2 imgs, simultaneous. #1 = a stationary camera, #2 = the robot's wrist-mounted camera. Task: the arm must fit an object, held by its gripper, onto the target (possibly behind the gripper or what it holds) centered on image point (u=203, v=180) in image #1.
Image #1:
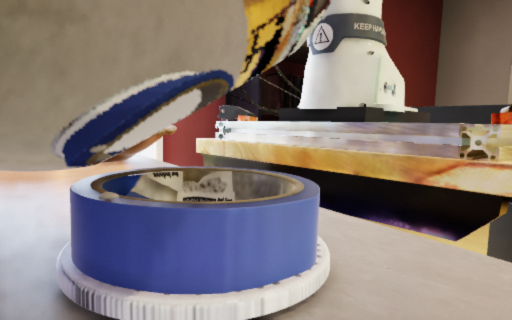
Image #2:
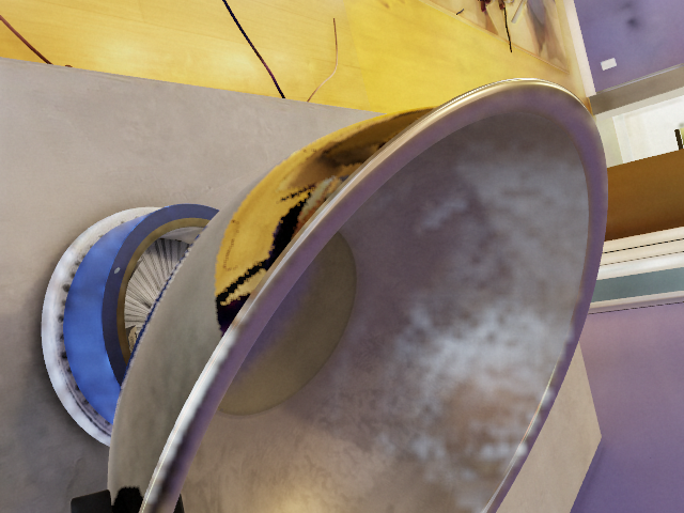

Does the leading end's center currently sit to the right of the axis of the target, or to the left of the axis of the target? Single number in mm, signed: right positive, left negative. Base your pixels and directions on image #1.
-3
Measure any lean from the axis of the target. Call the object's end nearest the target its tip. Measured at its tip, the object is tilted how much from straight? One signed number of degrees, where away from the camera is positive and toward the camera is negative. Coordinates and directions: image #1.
+5°
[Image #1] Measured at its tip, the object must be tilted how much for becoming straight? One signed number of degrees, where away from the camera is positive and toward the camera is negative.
-5°
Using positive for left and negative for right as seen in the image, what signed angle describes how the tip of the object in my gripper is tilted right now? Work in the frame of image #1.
-32°
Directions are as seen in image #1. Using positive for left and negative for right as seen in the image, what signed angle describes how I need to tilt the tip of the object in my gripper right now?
32°
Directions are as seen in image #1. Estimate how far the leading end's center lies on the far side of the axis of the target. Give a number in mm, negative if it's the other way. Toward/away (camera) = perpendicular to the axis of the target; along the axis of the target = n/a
-8
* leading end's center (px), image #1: (197, 104)
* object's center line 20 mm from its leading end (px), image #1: (168, 55)
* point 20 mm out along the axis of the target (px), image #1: (204, 130)
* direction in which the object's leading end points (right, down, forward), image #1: [0.48, 0.84, 0.24]
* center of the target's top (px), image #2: (213, 317)
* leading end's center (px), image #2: (282, 319)
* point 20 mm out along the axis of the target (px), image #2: (248, 311)
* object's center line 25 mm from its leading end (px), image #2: (328, 349)
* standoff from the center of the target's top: 30 mm
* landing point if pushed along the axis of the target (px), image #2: (228, 328)
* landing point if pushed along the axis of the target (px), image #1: (196, 184)
